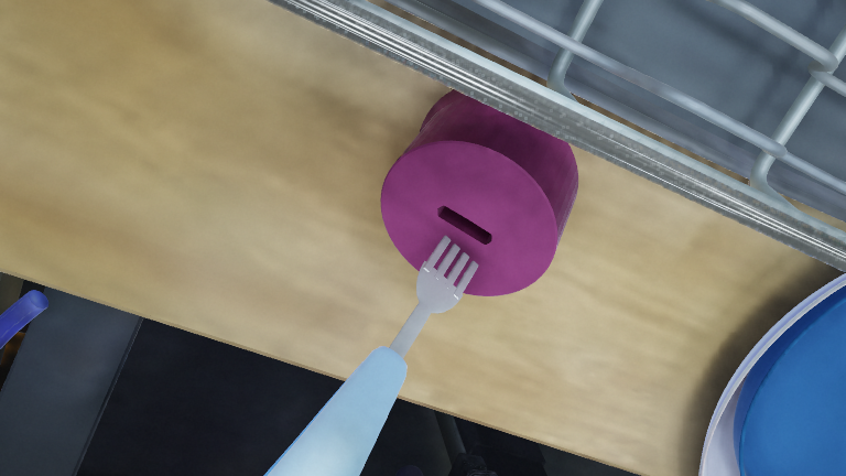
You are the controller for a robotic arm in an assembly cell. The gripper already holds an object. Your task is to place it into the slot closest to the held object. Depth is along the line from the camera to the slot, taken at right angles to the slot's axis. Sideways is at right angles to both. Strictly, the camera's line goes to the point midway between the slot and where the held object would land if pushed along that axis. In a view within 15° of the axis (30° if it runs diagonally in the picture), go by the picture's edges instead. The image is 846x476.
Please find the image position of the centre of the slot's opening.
(464, 225)
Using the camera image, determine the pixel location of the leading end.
(461, 250)
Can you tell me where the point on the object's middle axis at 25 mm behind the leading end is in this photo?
(434, 294)
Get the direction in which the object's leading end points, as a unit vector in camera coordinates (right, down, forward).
[0.43, -0.60, 0.67]
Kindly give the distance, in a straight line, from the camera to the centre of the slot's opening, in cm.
24.8 cm
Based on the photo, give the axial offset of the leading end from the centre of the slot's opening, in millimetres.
2.4 mm
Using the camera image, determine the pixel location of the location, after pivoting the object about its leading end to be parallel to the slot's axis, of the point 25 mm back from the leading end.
(438, 291)
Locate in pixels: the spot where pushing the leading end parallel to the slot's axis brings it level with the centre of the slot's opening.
(463, 246)
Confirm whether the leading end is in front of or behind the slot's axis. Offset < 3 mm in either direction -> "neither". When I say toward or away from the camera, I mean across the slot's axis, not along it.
Behind
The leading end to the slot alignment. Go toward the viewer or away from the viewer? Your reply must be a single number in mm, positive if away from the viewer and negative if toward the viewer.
-9.6
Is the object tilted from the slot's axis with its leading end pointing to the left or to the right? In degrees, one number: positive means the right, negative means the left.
+2
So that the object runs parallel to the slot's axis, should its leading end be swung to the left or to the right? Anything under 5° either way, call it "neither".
neither
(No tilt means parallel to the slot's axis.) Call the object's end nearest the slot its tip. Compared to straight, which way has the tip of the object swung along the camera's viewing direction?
Toward the camera
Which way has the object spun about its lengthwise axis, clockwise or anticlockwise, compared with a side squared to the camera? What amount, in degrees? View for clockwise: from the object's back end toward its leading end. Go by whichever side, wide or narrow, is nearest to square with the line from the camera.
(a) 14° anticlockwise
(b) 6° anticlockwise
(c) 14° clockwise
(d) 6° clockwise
c
